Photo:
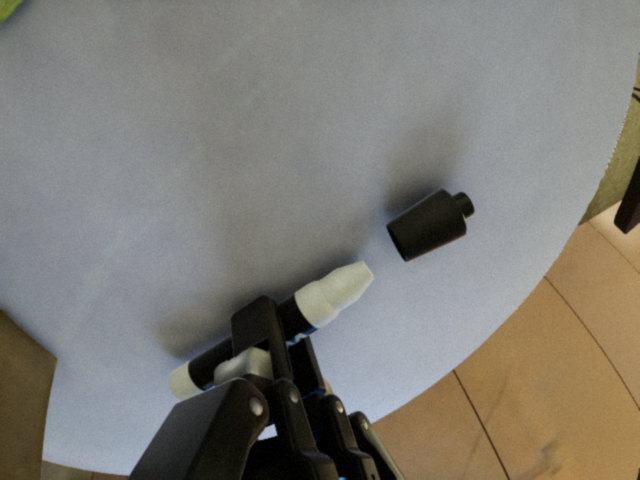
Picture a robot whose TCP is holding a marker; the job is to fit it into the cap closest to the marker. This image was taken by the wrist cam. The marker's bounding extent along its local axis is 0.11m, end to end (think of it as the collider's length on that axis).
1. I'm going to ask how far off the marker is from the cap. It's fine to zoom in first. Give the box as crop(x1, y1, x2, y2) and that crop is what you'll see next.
crop(260, 190, 440, 370)
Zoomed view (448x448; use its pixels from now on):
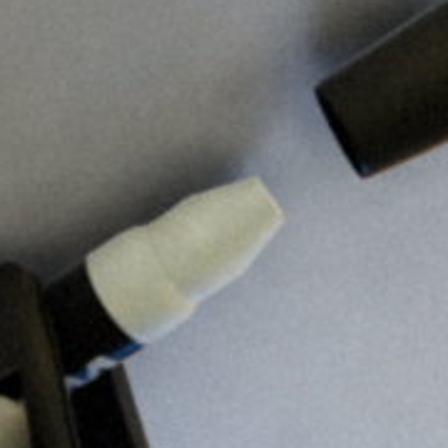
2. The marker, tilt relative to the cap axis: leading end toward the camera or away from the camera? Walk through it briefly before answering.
Leading end at (270, 197)
30 mm back along its center line: (112, 303)
If it were straight, that would be at (98, 284)
The difference has a component of 2.3 px away from the camera
At about 1.69 px/mm, that's 2.3 / 1.69 = 1.4 mm
Its rear end leans asin(1.4 / 30) = 3° that way, so its leading end points toward the camera
Final answer: Toward
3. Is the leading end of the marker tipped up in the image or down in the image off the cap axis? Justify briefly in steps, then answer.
Leading end at (270, 197)
30 mm back along its center line: (112, 303)
If it were straight, that would be at (98, 284)
The difference has a component of 23.3 px down in the image
At about 6.28 px/mm, that's 23.3 / 6.28 = 3.7 mm
Its rear end leans asin(3.7 / 30) = 7° that way, so its leading end points up in the image
Final answer: Up
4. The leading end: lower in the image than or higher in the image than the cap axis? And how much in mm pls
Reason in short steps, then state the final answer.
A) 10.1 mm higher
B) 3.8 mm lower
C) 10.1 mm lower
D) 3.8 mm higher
Leading end at (270, 197), cap at (340, 131)
Gap along the axis ≈ 13.2 mm
Pushed straight in, it lands at (346, 157)
Its miss has a component of 25.7 px down in the image
Scale that way ≈ 6.83 px/mm
Offset = 25.7 / 6.83 = 3.8 mm
Final answer: B
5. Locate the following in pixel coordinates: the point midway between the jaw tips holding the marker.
(21, 319)
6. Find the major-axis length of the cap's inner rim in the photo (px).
104
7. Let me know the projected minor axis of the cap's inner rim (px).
12
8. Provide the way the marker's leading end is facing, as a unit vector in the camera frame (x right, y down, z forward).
[0.81, -0.57, -0.13]
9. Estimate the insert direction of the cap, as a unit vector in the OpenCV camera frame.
[0.88, -0.47, -0.11]
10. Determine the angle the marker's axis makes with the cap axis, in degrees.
8
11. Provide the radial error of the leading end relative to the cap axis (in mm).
9.7
